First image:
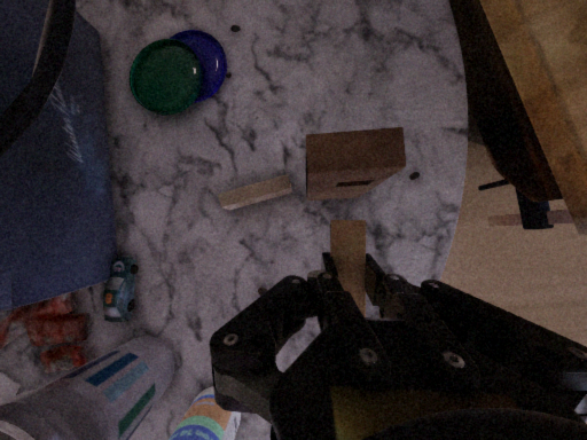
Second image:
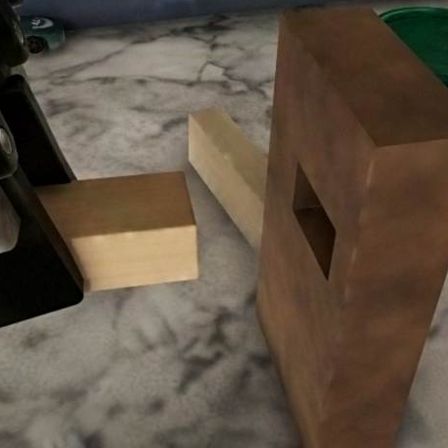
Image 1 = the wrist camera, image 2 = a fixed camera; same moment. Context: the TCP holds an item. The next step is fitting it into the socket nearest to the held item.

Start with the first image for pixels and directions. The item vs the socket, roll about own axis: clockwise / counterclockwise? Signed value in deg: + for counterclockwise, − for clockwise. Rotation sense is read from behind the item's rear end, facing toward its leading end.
+9

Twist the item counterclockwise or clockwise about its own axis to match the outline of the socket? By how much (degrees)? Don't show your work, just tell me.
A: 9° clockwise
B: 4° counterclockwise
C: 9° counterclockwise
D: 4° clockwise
A

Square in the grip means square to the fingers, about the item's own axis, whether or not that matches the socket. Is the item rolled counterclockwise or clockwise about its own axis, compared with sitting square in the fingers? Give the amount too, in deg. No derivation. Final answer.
10° counterclockwise

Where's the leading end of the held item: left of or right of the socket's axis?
left

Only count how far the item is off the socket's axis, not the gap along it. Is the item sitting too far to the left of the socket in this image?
Yes

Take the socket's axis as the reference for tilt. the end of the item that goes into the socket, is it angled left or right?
right

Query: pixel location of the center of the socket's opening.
[353, 183]

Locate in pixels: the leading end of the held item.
[347, 220]

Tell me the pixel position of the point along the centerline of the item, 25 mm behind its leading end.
[347, 253]

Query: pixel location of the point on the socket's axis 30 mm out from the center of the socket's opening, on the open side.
[356, 222]

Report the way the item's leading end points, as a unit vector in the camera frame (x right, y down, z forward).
[0.02, -1.00, 0.04]

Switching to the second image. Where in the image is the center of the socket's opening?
[312, 219]

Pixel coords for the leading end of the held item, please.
[191, 222]

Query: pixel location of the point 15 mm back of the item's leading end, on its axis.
[127, 228]

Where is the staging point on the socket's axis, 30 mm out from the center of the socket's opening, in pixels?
[188, 237]

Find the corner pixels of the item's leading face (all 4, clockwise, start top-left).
[183, 169], [197, 225], [199, 279], [186, 219]

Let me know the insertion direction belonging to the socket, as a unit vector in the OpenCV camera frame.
[0.96, -0.12, 0.25]

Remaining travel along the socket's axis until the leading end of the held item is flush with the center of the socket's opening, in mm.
28.0 mm

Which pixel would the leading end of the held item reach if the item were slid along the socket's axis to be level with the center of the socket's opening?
[302, 206]

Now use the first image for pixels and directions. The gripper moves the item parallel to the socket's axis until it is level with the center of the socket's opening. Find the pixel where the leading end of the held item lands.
[345, 184]
